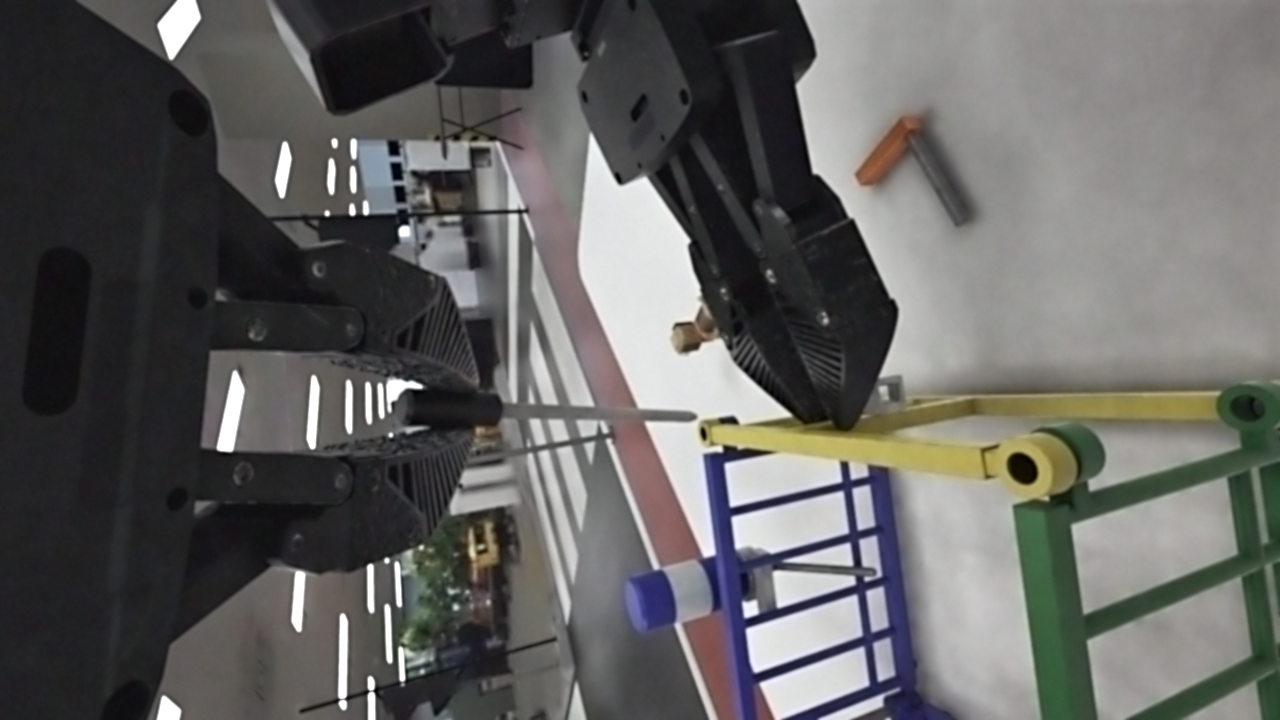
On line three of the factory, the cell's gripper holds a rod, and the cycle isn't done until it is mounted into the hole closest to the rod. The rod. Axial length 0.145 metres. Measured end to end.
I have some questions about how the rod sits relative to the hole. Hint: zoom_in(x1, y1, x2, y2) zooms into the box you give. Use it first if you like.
zoom_in(610, 360, 710, 460)
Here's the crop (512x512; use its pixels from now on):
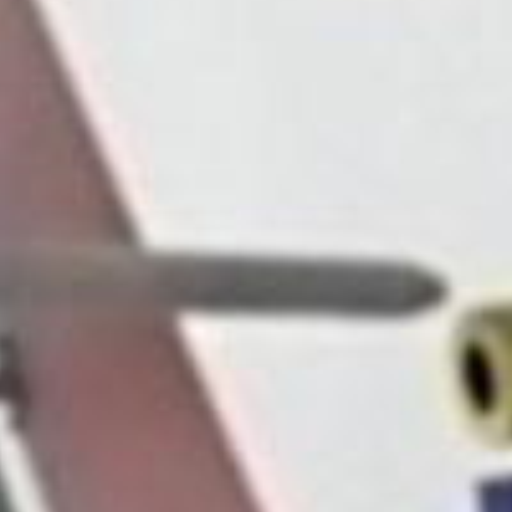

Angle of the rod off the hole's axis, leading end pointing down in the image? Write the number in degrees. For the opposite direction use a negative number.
+7

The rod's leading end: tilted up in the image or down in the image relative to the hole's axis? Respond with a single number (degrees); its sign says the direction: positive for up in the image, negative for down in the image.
-7

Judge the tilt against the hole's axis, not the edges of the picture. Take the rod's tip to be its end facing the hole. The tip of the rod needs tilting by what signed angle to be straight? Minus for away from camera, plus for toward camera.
+25°

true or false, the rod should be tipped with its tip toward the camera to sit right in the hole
true
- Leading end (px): [437, 291]
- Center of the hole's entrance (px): [478, 378]
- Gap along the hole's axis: 0.32 cm
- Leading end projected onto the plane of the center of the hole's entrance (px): [466, 286]
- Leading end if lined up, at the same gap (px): [448, 384]
